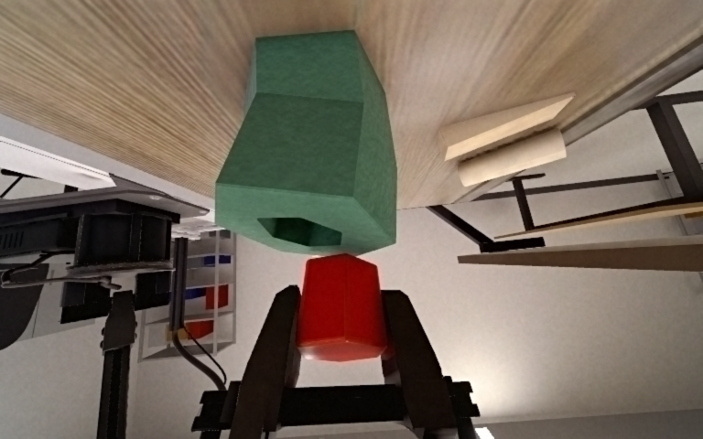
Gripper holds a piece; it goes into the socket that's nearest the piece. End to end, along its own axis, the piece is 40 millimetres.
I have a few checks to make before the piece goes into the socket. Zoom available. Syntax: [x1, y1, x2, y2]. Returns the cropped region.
[200, 170, 440, 410]
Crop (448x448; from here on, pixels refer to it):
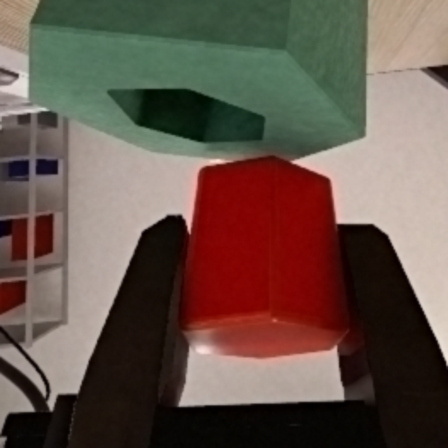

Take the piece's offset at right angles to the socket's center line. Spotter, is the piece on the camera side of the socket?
No

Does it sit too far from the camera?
Yes.

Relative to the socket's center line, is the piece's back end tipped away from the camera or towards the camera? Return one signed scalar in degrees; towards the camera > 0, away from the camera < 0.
19.4

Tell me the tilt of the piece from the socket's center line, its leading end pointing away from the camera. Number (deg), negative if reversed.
19.4

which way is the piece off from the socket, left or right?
right

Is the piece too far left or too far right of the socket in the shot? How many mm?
Right, 23.5 mm

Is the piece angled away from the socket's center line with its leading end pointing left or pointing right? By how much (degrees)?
left, 4.5°

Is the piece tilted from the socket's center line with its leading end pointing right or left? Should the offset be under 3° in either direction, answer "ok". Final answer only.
left

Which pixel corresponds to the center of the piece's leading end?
(266, 190)

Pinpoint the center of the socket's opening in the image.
(195, 120)

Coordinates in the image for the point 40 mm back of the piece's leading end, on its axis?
(266, 342)

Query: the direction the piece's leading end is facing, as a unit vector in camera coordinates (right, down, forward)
[-0.03, -0.73, 0.69]

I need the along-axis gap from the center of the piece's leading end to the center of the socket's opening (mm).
12.8 mm

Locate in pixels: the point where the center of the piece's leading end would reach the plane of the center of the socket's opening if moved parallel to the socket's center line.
(271, 150)

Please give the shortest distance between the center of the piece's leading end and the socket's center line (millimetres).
29.5 mm
